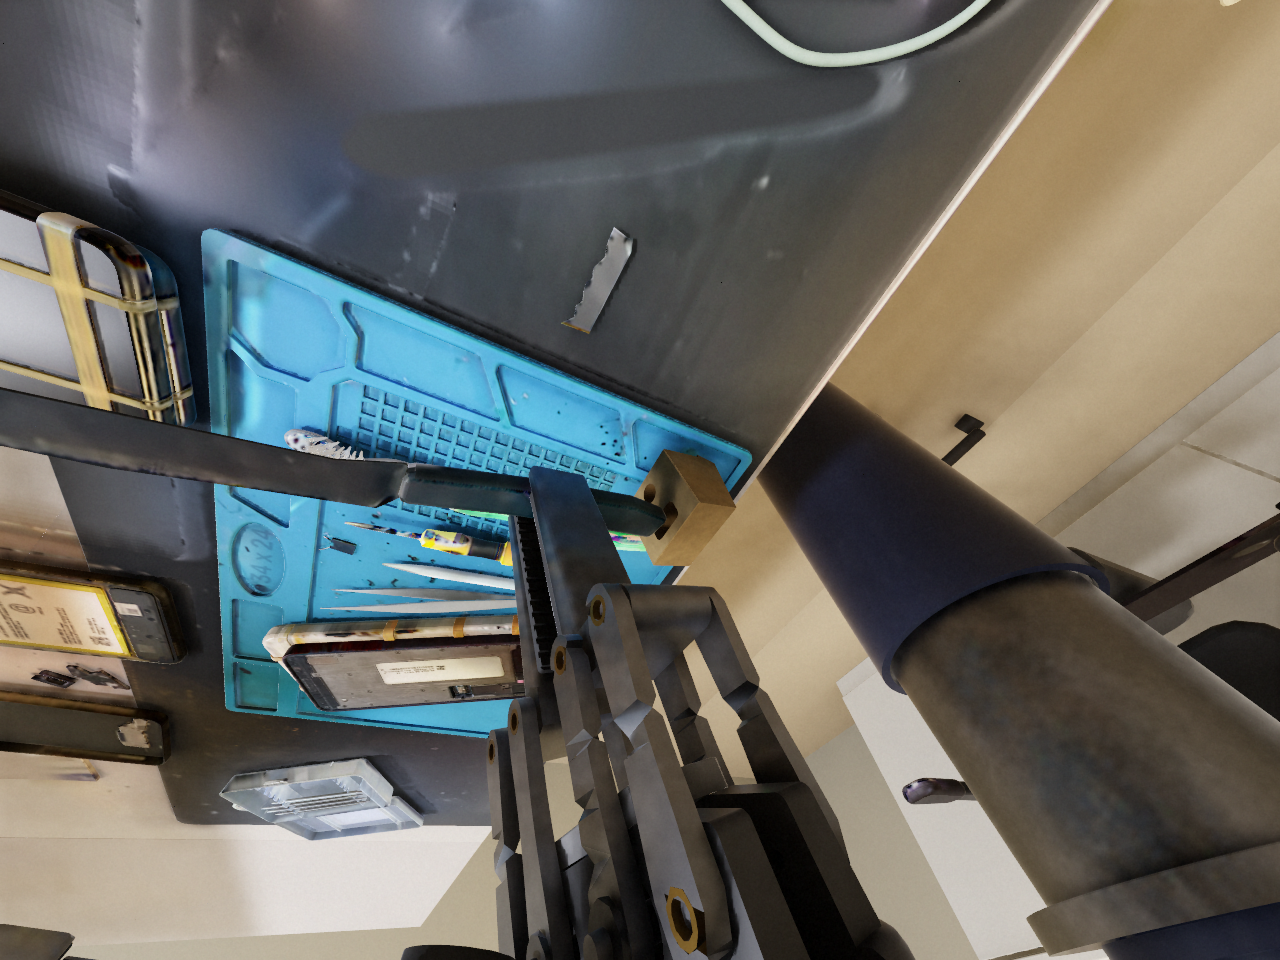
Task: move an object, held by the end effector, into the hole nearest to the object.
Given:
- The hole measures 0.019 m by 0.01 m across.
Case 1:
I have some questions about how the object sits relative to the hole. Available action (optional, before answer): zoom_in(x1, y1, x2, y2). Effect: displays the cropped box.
zoom_in(600, 480, 700, 580)
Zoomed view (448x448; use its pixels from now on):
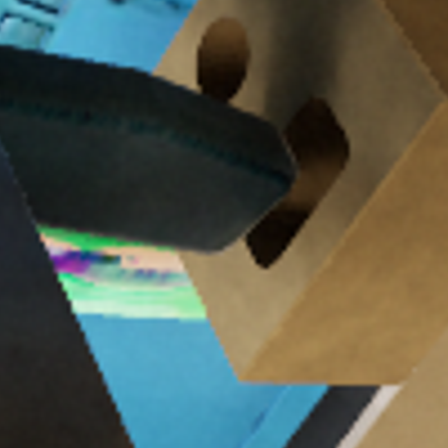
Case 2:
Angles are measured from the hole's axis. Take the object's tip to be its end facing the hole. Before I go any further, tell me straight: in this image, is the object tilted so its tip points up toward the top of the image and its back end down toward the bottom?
No
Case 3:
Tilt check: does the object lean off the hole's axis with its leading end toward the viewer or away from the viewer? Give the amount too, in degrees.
2.0 degrees toward
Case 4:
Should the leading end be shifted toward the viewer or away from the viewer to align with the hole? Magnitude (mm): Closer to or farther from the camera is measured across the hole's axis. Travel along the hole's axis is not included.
1.9 mm away
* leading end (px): (271, 182)
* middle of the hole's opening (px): (289, 182)
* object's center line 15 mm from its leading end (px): (148, 162)
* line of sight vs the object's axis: 53.8 degrees
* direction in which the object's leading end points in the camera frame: [0.83, 0.19, 0.53]
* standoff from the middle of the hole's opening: 3.9 mm
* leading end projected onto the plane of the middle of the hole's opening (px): (301, 185)
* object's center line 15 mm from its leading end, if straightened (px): (150, 169)
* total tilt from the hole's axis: 3.5 degrees
